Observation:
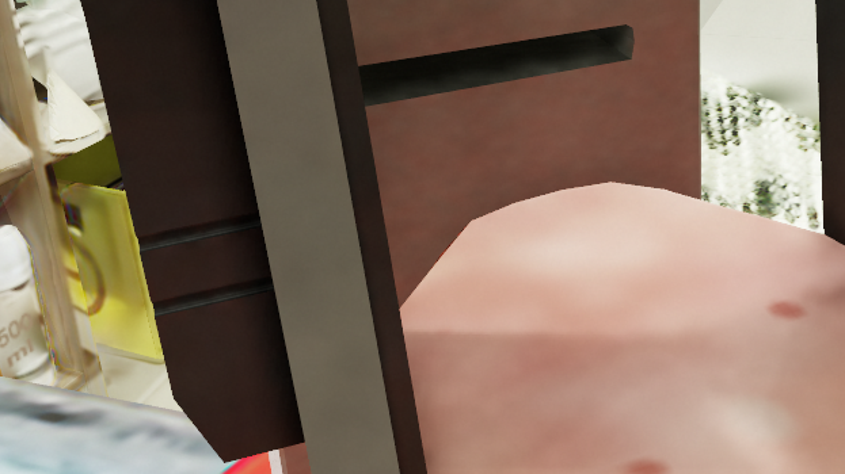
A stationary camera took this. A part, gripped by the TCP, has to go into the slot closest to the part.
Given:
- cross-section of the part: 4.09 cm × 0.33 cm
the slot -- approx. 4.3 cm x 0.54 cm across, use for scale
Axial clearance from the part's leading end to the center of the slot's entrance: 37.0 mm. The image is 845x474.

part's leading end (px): [535, 205]
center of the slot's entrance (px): [481, 65]
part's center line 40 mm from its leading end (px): [741, 460]
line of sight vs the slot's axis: 25°
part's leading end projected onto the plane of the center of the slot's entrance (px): [435, 88]
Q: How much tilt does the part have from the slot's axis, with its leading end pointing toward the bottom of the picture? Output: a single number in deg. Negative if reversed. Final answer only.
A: -1
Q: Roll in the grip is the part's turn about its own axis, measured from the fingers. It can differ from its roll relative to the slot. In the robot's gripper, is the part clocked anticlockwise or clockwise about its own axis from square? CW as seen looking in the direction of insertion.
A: anticlockwise
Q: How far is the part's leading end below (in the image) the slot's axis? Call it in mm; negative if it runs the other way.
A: 2.3
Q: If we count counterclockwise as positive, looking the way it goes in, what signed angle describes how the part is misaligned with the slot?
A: 3°
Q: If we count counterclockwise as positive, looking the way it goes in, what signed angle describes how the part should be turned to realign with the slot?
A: -3°
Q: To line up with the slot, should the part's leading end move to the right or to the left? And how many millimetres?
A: right, 6.1 mm
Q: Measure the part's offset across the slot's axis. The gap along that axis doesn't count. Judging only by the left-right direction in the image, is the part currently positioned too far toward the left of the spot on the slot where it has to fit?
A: Yes
